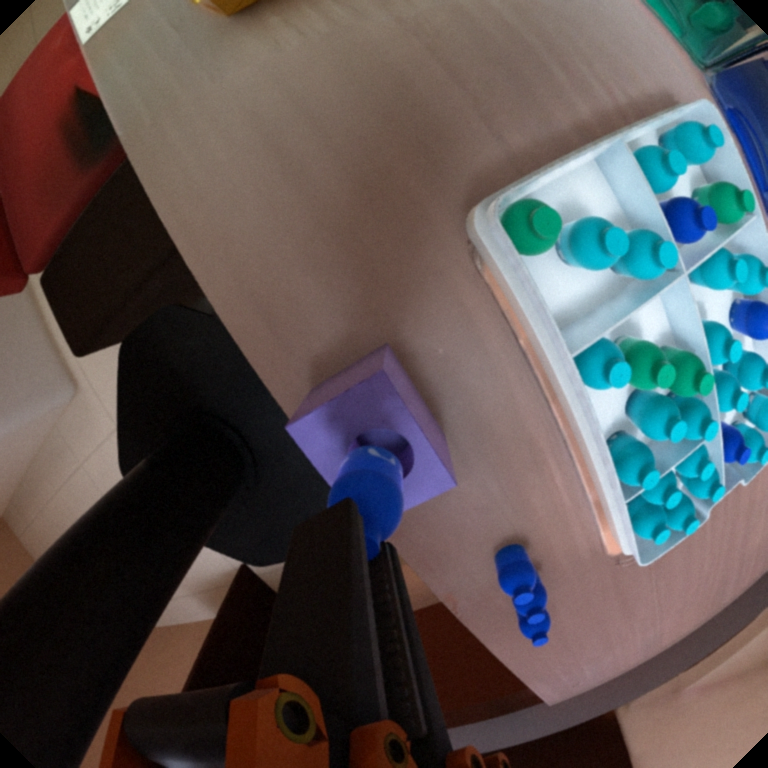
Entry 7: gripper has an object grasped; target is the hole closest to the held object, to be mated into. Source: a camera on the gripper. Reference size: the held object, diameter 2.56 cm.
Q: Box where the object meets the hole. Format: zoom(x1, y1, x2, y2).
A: zoom(320, 410, 470, 560)
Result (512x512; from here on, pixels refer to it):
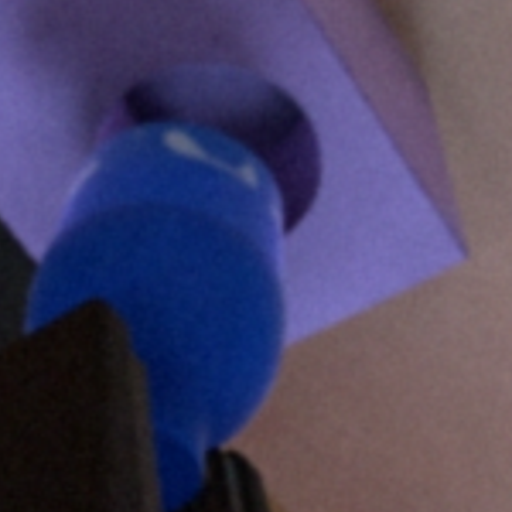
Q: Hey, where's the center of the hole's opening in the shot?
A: [208, 166]
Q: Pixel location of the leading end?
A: [177, 207]
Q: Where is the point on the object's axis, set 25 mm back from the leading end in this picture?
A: [150, 353]
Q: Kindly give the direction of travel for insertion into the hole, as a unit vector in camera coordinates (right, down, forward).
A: [0.04, -0.31, 0.95]
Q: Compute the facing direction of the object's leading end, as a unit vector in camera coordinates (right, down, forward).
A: [0.07, -0.35, 0.93]
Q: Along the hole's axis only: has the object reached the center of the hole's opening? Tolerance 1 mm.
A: no
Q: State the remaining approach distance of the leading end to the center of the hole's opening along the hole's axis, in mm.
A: 9 mm
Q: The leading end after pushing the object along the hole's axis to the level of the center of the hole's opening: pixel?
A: [183, 166]
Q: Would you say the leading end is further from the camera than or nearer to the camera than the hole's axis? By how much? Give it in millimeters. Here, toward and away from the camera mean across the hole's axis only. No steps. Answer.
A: 0 mm
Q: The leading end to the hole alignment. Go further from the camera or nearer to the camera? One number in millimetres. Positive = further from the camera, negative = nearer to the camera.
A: 0
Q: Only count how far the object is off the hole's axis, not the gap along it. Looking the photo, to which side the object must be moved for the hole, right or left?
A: Right
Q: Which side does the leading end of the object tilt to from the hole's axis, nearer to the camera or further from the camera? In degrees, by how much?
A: nearer, 3 degrees
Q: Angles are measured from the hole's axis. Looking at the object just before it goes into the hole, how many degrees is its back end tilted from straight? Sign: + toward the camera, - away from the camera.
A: -3°
